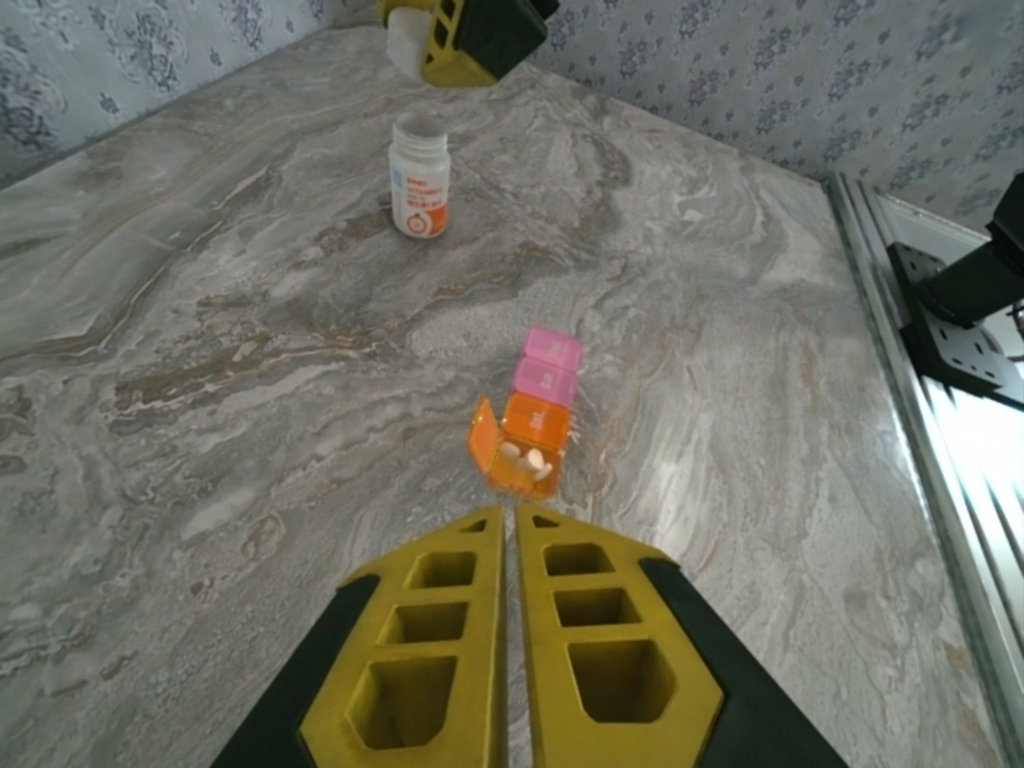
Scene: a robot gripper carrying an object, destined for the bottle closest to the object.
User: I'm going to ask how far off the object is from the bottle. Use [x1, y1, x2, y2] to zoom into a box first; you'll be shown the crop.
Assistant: [320, 0, 520, 200]
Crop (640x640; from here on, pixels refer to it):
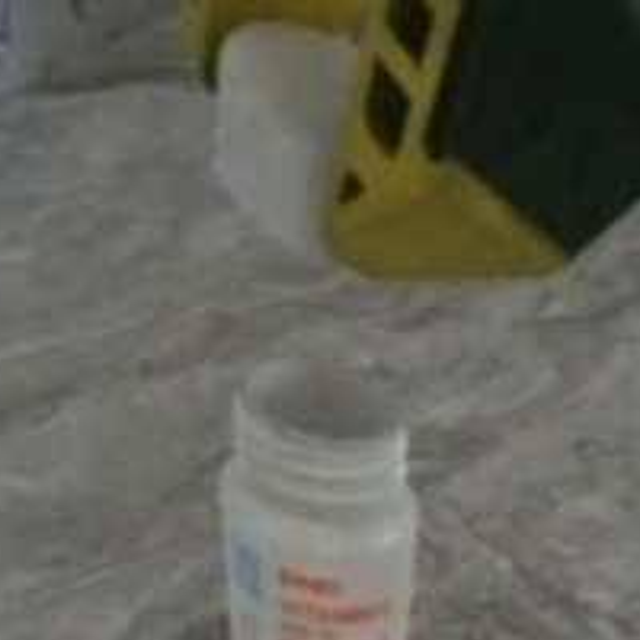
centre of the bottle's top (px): [321, 397]
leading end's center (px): [326, 195]
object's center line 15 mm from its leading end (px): [341, 101]
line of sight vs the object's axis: 63°
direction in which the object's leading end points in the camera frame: [-0.38, 0.38, 0.84]
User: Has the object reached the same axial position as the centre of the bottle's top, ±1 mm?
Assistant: no
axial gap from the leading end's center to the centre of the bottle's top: 35.0 mm
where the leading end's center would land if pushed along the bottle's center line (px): [324, 396]
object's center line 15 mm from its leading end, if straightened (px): [327, 92]
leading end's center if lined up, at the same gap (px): [323, 196]
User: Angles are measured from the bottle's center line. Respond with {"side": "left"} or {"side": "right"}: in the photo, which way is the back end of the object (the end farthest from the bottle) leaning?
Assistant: {"side": "right"}
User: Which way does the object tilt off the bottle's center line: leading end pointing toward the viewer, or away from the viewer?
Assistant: away
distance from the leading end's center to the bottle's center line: 0.9 mm
